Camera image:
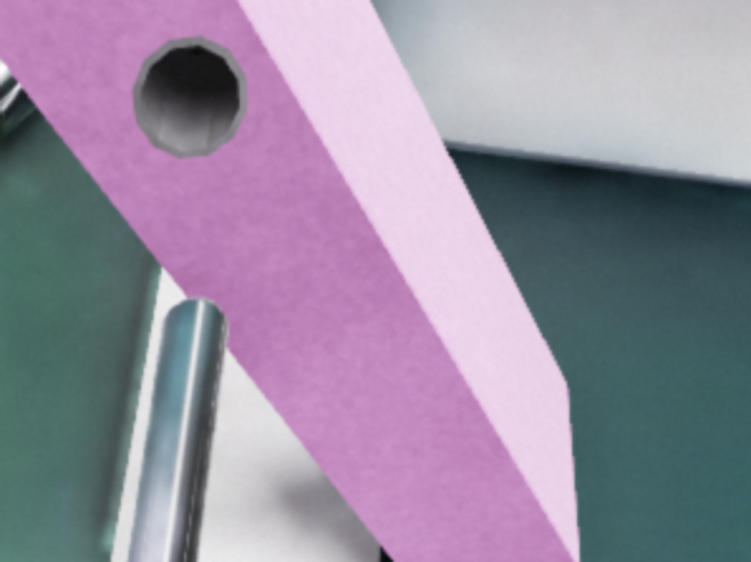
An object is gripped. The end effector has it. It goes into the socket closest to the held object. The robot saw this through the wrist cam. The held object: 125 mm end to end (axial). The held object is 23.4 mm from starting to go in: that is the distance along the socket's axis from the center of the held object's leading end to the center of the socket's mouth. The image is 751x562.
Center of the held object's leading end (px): (197,313)
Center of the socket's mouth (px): (189,100)
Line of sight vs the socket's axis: 30 deg
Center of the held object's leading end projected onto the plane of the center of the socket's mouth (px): (219,143)

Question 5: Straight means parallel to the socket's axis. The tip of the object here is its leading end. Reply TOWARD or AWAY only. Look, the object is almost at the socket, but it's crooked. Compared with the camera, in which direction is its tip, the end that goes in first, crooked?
TOWARD

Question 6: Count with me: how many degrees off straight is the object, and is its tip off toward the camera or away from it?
12 degrees, toward the camera.

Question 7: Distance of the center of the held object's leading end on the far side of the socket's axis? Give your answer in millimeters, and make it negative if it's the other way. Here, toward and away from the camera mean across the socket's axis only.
4

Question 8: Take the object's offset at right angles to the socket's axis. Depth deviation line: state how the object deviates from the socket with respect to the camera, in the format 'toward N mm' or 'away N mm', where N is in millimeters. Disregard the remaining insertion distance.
away 4 mm
